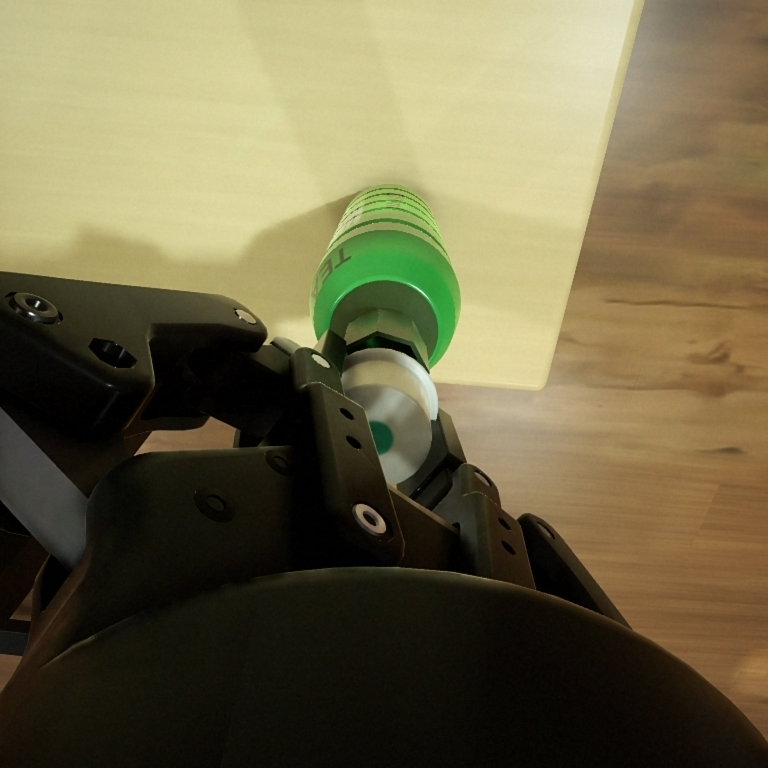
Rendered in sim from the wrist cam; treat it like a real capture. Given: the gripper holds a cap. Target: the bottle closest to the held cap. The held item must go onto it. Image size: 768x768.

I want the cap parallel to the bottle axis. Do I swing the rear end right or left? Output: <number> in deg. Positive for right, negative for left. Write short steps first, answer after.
Leading end at [378, 404]
20 mm back along its center line: [374, 432]
If it were straight, that would be at [375, 441]
The difference has a component of 1.9 px left
At about 3.73 px/mm, that's 1.9 / 3.73 = 0.5 mm
Its rear end leans asin(0.5 / 20) = 1° that way, so its leading end points right
Answer: 1
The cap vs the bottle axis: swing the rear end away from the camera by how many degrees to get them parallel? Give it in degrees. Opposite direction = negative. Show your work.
Leading end at [378, 404]
20 mm back along its center line: [374, 432]
If it were straight, that would be at [375, 441]
The difference has a component of 8.1 px towards the camera
At about 3.14 px/mm, that's 8.1 / 3.14 = 2.6 mm
Its rear end leans asin(2.6 / 20) = 7° that way, so its leading end points away from the camera
Answer: 7
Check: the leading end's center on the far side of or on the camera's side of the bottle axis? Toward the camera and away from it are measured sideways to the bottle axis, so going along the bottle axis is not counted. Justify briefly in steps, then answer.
Leading end at [378, 404], bottle at [381, 376]
Gap along the axis ≈ 4.9 mm
Pushed straight on, it lands at [378, 396]
Its miss has a component of 20.9 px away from the camera
Scale that way ≈ 2.88 px/mm
Offset = 20.9 / 2.88 = 7.3 mm
Answer: far side
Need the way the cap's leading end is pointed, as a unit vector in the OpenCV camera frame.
[0.04, -0.34, 0.94]
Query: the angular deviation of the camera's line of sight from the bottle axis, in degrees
26
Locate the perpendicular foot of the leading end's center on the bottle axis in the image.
[380, 383]
